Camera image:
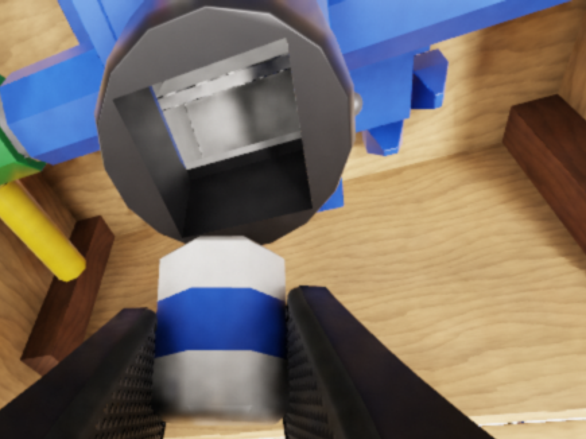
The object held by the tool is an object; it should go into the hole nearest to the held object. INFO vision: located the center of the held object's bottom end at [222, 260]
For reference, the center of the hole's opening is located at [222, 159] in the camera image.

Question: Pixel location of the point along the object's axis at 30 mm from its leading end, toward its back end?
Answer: [220, 423]
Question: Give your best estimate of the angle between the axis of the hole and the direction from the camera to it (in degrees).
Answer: 31 degrees
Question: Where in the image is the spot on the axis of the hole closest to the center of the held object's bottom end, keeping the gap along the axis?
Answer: [220, 199]
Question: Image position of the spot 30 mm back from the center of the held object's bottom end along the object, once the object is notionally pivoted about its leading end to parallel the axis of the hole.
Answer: [214, 407]
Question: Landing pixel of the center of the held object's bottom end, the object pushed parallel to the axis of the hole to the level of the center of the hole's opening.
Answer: [224, 220]
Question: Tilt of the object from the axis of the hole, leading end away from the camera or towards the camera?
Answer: Towards
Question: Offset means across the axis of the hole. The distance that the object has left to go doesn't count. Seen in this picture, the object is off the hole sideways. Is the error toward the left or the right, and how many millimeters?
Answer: Toward the right, 1 mm
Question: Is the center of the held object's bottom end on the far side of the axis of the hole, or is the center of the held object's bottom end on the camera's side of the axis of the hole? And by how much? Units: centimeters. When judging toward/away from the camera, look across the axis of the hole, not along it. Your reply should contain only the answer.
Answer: Far side, 1.4 cm
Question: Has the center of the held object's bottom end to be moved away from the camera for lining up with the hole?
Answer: No
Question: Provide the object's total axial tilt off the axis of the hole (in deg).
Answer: 20 degrees
